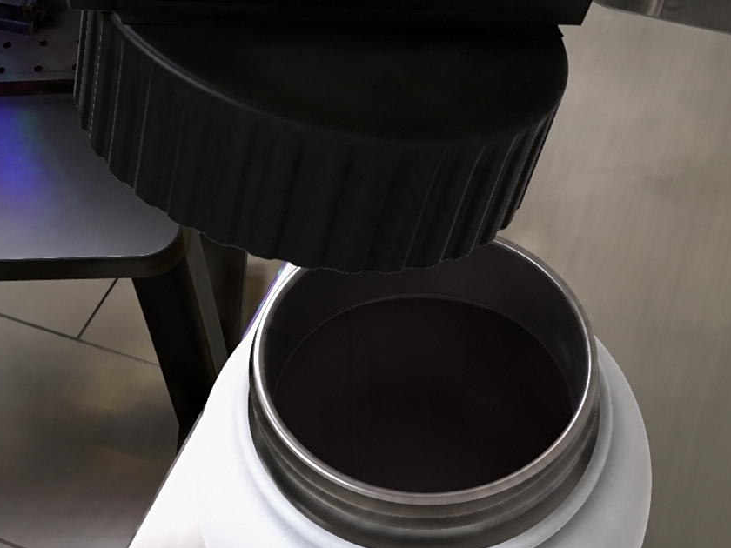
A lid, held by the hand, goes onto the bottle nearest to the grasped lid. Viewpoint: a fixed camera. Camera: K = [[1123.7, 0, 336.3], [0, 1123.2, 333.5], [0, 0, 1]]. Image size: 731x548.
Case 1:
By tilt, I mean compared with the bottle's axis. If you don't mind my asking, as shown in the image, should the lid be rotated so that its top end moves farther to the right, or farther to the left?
Its top end should move 16° farther to the left.
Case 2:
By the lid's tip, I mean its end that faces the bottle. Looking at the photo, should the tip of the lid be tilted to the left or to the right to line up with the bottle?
To the right.
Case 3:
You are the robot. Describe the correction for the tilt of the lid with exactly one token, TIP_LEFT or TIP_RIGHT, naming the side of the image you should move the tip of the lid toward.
TIP_RIGHT
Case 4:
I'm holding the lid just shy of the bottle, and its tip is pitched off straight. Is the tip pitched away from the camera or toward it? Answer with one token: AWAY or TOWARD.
TOWARD
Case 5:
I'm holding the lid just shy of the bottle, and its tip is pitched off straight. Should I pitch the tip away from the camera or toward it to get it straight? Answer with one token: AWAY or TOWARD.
AWAY
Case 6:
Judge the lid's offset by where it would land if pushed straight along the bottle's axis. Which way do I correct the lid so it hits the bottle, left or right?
right
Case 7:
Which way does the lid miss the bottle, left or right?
left
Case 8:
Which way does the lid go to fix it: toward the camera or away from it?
Toward the camera, 14 mm.
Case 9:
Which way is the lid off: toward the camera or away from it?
Away from the camera, 14 mm.
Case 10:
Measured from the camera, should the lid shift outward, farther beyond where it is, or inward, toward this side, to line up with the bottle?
Inward
